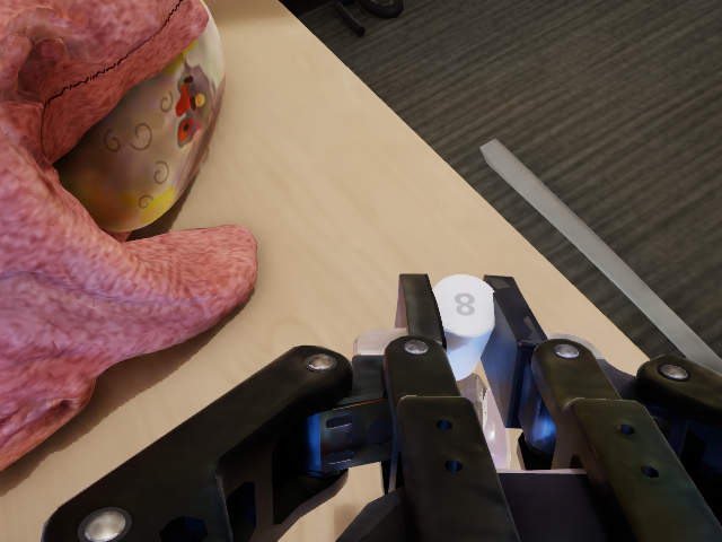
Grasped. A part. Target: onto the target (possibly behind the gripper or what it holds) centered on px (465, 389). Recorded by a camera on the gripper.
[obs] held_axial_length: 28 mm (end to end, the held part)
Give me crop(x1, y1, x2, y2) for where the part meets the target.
crop(360, 250, 600, 490)
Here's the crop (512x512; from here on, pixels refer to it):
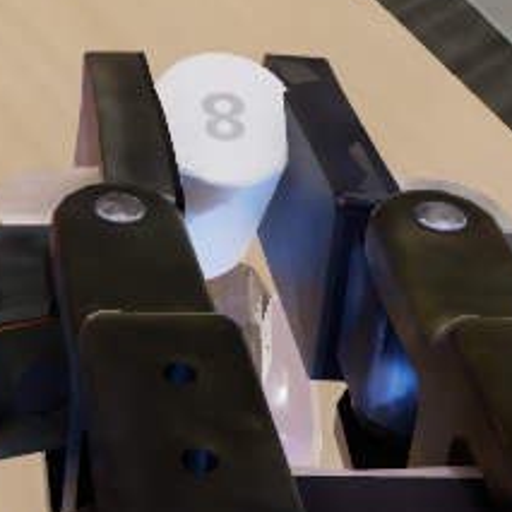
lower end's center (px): [185, 215]
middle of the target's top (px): [224, 298]
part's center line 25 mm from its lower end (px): [219, 127]
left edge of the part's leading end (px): [116, 216]
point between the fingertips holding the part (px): [197, 122]
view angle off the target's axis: 25°
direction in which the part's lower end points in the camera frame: [-0.04, 0.51, 0.86]
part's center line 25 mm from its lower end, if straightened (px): [172, 112]
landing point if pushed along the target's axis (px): [197, 318]

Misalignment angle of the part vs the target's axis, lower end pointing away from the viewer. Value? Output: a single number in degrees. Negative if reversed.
+5

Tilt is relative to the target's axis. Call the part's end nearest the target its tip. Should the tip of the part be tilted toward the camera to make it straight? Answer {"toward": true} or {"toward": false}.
{"toward": true}

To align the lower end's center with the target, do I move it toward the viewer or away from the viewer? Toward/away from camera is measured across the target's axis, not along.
away

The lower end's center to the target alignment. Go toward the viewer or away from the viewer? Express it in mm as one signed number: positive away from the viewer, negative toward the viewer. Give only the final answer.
+2.8
